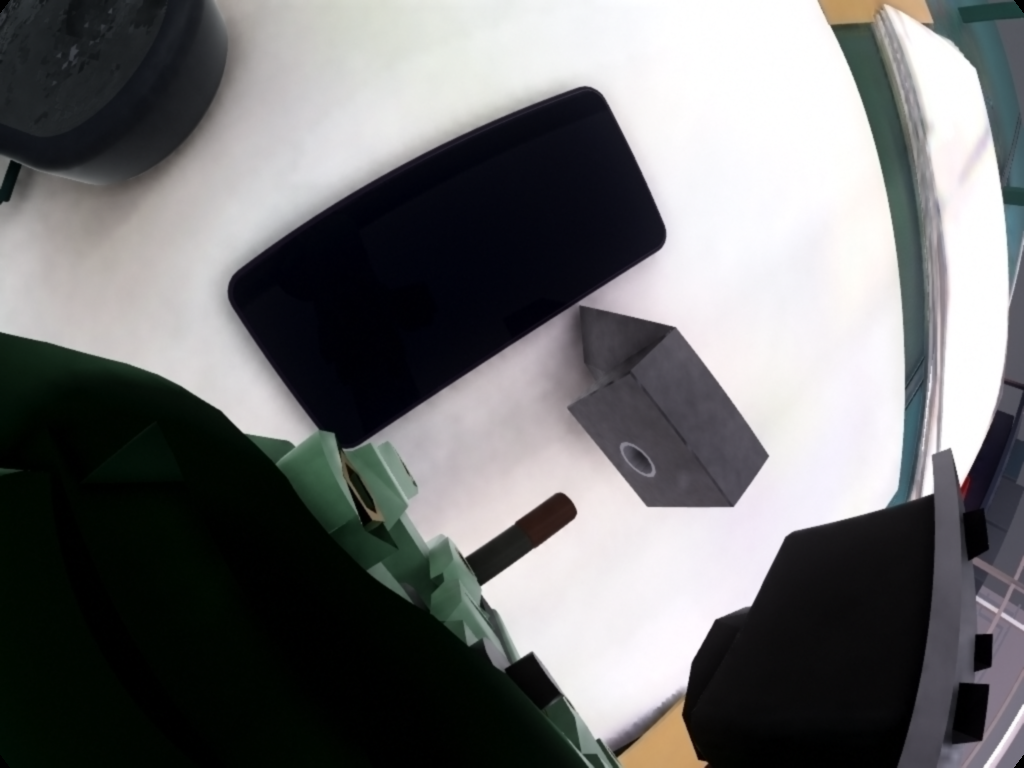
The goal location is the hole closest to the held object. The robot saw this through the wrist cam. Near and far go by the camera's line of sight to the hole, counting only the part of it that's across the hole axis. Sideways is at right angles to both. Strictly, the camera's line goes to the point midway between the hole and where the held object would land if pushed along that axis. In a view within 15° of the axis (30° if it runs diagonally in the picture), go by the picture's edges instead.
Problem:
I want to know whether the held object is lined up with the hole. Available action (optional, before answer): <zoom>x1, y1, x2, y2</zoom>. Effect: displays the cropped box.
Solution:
<zoom>450, 380, 690, 620</zoom>
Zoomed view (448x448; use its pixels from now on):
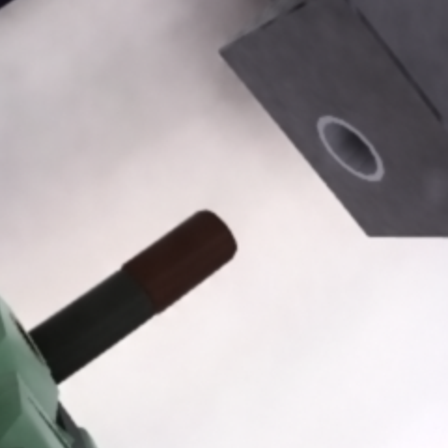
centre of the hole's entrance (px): (349, 149)
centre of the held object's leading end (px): (220, 230)
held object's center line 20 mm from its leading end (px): (136, 292)
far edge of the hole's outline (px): (339, 158)
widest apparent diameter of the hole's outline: 70 px
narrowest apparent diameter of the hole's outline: 29 px
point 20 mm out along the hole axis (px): (278, 221)
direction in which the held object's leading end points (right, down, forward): [0.79, -0.45, 0.42]
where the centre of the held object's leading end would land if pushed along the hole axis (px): (316, 137)
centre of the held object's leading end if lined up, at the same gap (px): (251, 248)

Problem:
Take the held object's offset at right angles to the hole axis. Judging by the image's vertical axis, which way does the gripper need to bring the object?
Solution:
Down

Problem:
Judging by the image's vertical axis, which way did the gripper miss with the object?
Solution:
Up

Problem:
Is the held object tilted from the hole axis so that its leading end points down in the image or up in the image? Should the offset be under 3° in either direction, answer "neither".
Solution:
down

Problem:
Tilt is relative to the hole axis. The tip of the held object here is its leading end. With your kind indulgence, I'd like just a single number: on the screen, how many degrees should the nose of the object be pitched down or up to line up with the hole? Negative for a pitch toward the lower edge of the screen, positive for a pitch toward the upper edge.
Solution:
+6°

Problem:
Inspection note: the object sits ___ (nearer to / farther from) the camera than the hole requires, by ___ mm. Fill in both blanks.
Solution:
Farther from, 7.2 mm

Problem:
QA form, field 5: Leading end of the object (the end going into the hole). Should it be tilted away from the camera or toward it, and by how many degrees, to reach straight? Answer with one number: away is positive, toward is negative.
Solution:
-8°

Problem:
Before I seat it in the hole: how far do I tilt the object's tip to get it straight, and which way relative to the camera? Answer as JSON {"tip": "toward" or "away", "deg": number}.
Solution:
{"tip": "toward", "deg": 8}
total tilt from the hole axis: 10°
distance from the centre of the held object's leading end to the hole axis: 9.6 mm
